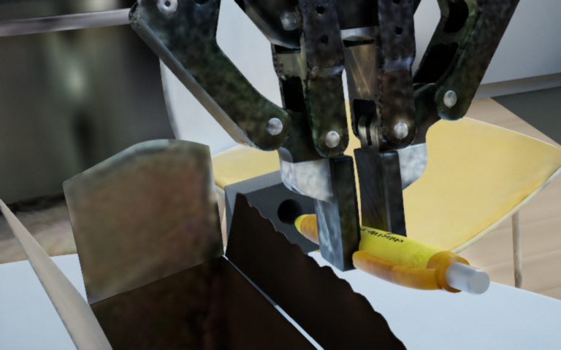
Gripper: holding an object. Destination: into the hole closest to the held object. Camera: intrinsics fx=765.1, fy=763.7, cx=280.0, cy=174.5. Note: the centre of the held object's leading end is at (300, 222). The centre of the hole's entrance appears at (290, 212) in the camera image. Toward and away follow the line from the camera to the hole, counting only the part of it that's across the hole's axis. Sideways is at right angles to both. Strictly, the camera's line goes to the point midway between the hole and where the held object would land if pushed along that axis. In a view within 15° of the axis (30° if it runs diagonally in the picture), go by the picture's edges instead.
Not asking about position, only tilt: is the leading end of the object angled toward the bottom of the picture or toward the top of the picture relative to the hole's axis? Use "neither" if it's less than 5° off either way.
neither
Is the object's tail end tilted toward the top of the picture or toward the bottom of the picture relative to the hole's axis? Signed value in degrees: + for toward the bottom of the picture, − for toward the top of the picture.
-2
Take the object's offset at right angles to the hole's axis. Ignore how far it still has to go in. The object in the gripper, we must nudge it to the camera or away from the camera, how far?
To the camera, 2.7 mm.
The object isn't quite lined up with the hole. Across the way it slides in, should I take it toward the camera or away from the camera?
toward
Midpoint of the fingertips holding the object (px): (361, 258)
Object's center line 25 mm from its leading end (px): (320, 229)
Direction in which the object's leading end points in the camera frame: [-0.30, -0.05, 0.95]
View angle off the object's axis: 20°
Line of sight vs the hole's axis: 18°
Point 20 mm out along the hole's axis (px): (304, 217)
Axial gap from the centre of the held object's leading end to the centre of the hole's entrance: 9.7 mm
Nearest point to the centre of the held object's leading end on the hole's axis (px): (296, 214)
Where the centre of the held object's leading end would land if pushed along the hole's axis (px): (293, 219)
